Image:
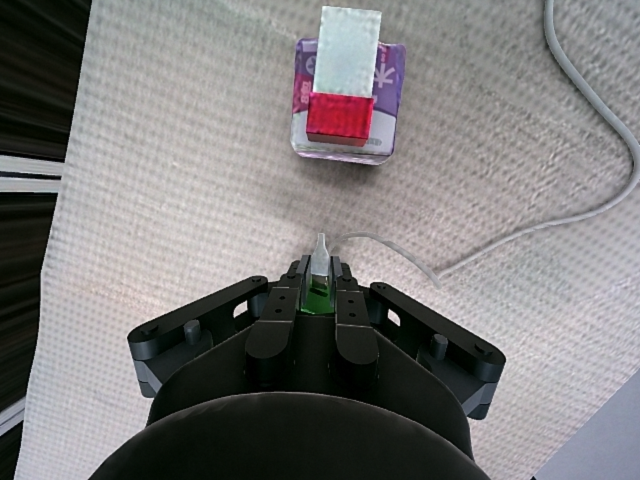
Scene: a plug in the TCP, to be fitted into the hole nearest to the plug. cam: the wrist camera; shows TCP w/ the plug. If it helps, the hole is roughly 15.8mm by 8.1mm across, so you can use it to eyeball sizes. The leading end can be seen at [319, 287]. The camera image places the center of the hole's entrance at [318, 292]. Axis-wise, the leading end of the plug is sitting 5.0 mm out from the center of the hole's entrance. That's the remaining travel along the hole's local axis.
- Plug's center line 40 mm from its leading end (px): [321, 238]
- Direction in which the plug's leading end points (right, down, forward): [-0.03, 0.98, 0.20]
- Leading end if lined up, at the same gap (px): [319, 286]
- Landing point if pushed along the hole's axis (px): [318, 293]

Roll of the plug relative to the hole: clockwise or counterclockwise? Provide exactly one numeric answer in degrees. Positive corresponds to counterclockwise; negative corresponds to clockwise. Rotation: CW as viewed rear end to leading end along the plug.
-4.8

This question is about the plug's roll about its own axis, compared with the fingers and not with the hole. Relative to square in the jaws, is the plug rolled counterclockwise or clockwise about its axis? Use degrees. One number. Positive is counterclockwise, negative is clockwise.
-18.0

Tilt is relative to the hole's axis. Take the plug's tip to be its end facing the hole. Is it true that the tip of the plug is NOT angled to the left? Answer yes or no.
yes

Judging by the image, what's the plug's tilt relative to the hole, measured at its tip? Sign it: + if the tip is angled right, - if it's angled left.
13.8°
